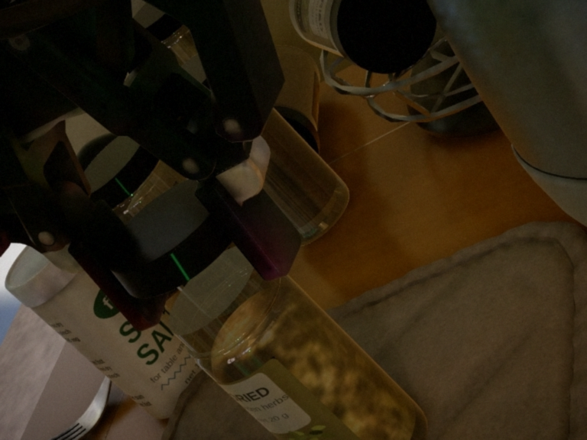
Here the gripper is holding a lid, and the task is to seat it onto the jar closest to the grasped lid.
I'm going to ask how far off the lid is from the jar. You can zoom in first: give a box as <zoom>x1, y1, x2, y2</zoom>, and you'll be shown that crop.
<zoom>100, 130, 330, 360</zoom>
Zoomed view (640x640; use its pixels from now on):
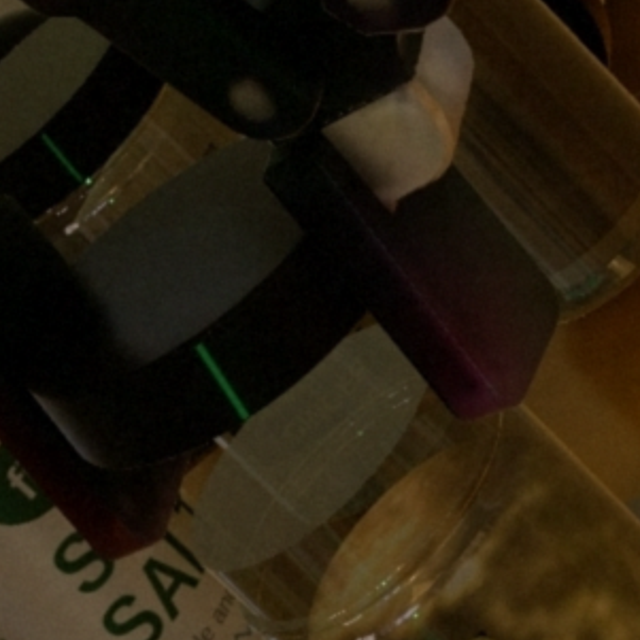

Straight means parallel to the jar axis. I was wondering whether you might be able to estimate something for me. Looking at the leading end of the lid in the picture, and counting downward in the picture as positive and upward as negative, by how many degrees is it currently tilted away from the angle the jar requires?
+7°

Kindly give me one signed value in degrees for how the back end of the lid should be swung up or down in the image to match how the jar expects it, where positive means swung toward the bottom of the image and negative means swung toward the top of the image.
+7°

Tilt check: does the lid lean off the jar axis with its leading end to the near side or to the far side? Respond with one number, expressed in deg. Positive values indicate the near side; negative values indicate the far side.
-1

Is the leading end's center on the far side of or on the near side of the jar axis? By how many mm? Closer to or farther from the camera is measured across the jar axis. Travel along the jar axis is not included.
near side, 4.4 mm
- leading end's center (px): [238, 327]
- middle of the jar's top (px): [309, 443]
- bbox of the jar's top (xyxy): [189, 320, 430, 570]
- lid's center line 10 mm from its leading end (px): [184, 259]
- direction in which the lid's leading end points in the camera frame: [0.54, 0.73, 0.42]
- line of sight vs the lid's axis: 67°
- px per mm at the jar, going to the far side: 3.6
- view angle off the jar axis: 66°
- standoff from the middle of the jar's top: 17.3 mm
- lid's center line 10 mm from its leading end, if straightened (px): [175, 267]
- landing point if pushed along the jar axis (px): [345, 429]
